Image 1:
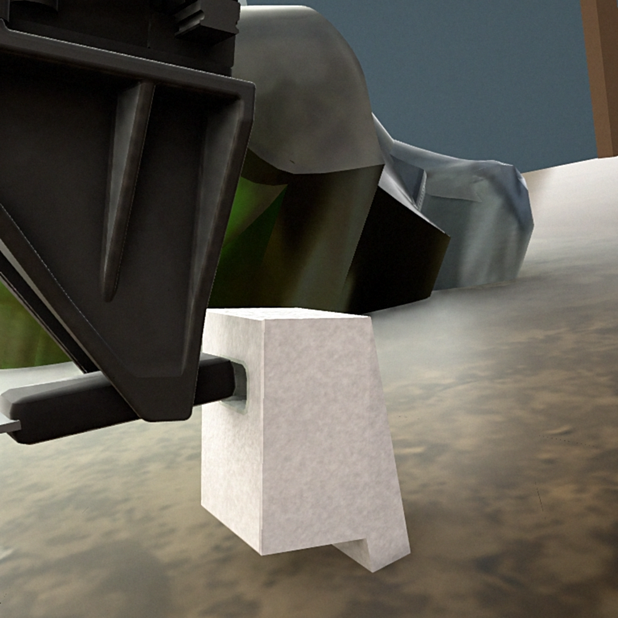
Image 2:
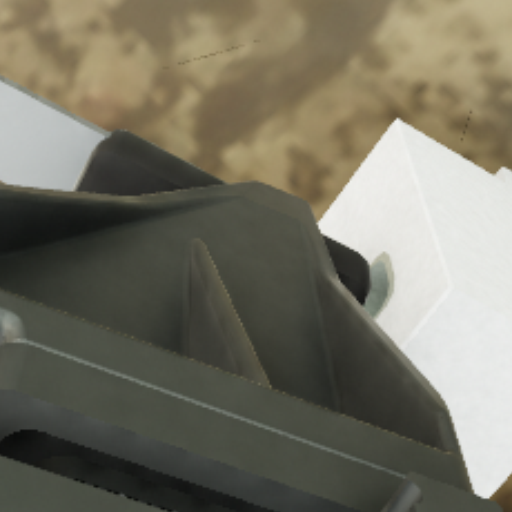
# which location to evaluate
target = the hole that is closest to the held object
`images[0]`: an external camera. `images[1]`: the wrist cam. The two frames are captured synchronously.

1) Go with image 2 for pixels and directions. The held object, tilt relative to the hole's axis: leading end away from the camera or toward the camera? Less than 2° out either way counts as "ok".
Toward
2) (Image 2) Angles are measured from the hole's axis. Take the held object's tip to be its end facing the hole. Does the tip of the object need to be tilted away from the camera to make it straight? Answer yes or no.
yes
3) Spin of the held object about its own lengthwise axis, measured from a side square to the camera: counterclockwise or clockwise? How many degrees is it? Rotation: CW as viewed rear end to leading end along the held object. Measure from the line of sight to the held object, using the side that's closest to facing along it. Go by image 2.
Clockwise, 32°
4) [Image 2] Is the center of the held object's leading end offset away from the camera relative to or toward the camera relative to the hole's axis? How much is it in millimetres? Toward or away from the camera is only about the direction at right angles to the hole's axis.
Toward, 3 mm
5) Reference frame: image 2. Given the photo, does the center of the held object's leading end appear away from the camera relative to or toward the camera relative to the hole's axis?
Toward
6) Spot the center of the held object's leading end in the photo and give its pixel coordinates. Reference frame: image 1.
(223, 372)
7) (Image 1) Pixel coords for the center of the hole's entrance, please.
(231, 383)
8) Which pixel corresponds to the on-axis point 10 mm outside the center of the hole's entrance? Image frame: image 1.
(195, 385)
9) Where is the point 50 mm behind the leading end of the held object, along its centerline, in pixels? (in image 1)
(31, 413)
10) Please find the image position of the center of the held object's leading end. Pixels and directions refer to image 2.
(353, 314)
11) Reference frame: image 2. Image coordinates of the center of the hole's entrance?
(354, 314)
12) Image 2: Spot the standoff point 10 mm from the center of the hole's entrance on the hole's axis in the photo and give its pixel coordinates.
(310, 289)
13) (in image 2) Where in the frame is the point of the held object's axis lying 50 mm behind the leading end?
(111, 186)
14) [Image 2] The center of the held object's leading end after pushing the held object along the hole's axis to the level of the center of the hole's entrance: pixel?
(361, 318)
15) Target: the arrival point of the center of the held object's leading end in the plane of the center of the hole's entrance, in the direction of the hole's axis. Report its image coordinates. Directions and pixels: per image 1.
(229, 372)
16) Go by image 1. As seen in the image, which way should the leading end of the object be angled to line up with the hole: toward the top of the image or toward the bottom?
bottom
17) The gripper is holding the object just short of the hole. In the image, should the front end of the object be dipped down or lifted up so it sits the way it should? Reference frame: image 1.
down
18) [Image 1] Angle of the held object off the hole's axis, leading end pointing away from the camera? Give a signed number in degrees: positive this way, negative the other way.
4
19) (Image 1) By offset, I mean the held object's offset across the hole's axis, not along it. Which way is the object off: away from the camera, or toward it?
away
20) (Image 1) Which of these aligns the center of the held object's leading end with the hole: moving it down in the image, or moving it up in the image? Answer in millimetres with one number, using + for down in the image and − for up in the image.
3
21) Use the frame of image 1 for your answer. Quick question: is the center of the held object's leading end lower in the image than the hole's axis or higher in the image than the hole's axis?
Higher
